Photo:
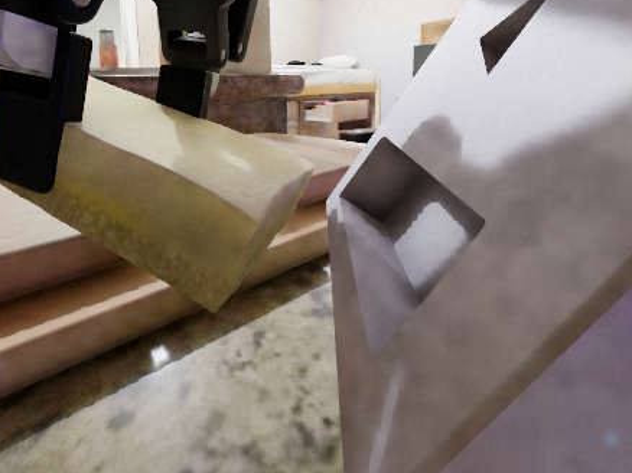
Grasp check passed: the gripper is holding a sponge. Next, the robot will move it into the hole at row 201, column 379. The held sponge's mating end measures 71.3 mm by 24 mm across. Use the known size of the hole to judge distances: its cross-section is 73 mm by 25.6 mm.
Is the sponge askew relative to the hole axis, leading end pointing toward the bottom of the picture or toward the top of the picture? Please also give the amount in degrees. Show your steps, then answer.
Leading end at (285, 217)
50 mm back along its center line: (144, 151)
If it were straight, that would be at (142, 121)
The difference has a component of 28.2 px toward the bottom of the picture
At about 3.24 px/mm, that's 28.2 / 3.24 = 8.7 mm
Its back end leans asin(8.7 / 50) = 10° that way, so its leading end points toward the top of the picture
Final answer: Up, 10°
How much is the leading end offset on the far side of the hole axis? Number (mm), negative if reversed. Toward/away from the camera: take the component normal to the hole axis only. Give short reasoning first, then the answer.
Leading end at (285, 217), hole at (379, 201)
Gap along the axis ≈ 14.5 mm
Pushed straight in, it lands at (331, 247)
Its miss has a component of 16.6 px to the far side
Scale that way ≈ 1.23 px/mm
Offset = 16.6 / 1.23 = 13.5 mm
Final answer: 13.5
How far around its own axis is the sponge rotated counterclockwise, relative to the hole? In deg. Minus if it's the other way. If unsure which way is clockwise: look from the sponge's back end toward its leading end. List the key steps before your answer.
Across its leading end, its midline runs from (272, 253) to (299, 179)
Matched to the hole, that would run from (272, 252) to (299, 179)
So it's rolled about 2° counterclockwise
Final answer: 2
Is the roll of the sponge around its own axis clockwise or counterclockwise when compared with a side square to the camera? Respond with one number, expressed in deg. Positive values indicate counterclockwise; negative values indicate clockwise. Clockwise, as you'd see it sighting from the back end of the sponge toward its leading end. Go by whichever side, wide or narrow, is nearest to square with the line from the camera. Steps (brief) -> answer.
Across its leading end, its midline runs from (272, 253) to (299, 179)
Square to the camera, that would run from (269, 256) to (301, 179)
So it's rolled about 20° clockwise
Final answer: -20
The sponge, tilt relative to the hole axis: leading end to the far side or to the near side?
Near side
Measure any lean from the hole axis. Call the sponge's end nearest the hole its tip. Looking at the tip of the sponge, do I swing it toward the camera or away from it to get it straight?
Away
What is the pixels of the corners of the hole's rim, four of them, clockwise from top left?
(382, 134), (495, 218), (370, 362), (339, 195)
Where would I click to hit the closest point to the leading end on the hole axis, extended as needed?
(325, 167)
